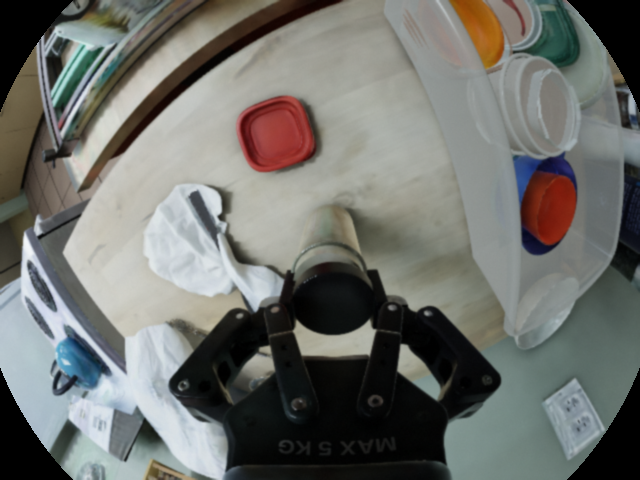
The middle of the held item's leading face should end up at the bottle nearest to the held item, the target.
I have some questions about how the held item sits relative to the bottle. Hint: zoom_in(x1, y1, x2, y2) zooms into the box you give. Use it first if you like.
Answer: zoom_in(250, 240, 390, 380)
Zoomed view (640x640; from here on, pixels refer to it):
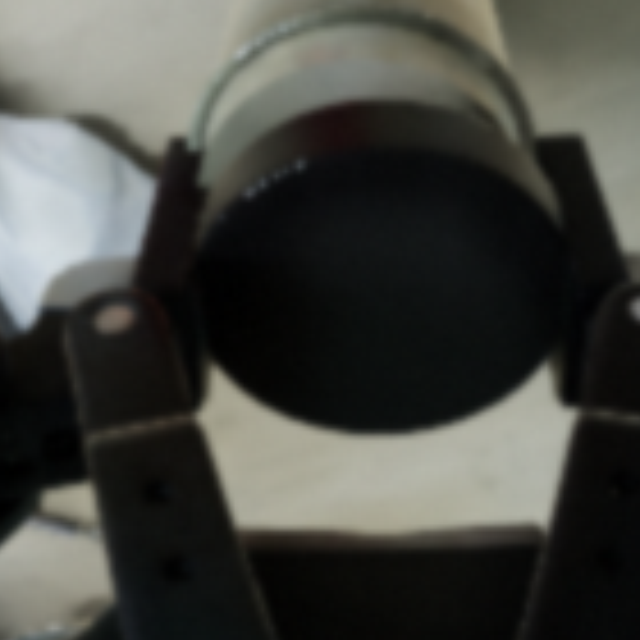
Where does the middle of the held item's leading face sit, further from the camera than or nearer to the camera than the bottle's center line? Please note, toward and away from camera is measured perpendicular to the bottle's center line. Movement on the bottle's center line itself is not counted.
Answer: further
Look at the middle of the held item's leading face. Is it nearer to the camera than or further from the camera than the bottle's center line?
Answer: further
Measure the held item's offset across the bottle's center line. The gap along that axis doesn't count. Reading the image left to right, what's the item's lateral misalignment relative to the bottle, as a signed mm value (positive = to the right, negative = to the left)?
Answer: +3 mm
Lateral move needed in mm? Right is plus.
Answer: -3 mm
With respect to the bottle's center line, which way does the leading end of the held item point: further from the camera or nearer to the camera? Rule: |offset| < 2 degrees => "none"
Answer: none
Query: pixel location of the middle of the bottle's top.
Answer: (361, 205)
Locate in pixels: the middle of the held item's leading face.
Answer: (380, 254)
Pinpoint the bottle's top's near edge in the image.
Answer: (359, 58)
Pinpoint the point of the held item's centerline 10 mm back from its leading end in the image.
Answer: (382, 302)
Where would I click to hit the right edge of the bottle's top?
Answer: (525, 202)
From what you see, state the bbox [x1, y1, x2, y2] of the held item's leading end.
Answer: [199, 97, 562, 382]
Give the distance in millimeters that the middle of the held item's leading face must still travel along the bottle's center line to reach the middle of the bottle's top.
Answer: 4 mm
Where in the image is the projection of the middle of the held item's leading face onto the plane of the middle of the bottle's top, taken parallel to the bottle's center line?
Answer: (380, 237)
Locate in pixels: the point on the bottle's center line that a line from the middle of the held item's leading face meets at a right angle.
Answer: (360, 222)
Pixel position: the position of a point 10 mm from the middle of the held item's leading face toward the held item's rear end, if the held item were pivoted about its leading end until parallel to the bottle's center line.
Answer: (381, 302)
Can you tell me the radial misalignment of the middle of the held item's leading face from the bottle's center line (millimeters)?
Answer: 6 mm
